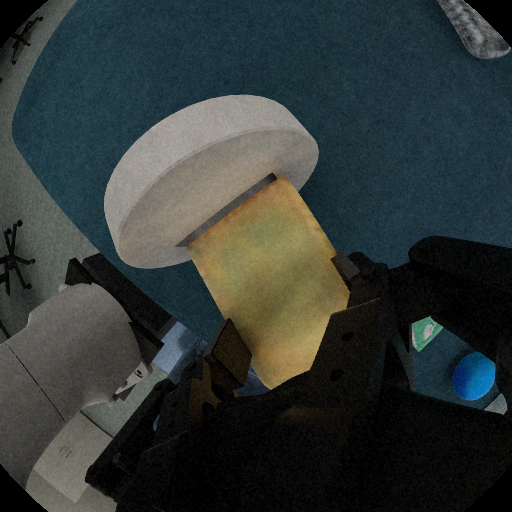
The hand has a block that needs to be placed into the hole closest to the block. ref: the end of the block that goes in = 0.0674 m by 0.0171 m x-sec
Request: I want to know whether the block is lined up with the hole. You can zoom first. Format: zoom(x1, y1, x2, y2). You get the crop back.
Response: zoom(110, 120, 400, 410)
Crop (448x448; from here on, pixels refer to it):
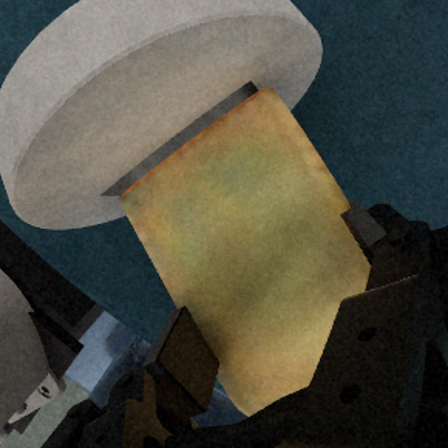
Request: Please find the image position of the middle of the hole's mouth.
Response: (179, 144)
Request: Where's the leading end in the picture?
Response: (194, 142)
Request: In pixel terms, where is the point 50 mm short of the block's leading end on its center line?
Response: (268, 263)
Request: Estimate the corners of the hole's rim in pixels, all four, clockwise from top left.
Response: (99, 195), (250, 80), (263, 96), (126, 195)
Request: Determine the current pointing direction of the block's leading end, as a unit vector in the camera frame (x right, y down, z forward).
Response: [-0.52, -0.85, 0.12]
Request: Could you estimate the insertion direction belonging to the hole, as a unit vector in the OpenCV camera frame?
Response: [-0.50, -0.85, 0.14]
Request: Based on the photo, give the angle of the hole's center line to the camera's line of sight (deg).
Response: 69°
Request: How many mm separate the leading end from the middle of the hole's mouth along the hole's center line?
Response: 2.2 mm
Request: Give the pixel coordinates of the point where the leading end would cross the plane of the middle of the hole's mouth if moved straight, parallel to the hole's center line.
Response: (191, 137)
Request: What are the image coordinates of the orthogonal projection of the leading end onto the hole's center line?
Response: (182, 149)
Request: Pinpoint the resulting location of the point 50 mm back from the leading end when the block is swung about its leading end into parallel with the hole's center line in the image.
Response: (267, 264)
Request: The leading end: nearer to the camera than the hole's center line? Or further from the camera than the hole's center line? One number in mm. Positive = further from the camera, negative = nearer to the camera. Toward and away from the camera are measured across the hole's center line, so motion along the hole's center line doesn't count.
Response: -0.4
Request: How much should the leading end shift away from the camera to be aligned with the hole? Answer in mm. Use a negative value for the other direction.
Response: 0.4
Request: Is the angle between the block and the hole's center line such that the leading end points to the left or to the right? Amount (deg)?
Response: left, 1°
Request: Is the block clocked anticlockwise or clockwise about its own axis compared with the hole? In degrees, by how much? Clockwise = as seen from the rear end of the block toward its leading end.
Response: clockwise, 1°
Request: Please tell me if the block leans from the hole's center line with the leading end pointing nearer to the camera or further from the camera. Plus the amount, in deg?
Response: nearer, 1°
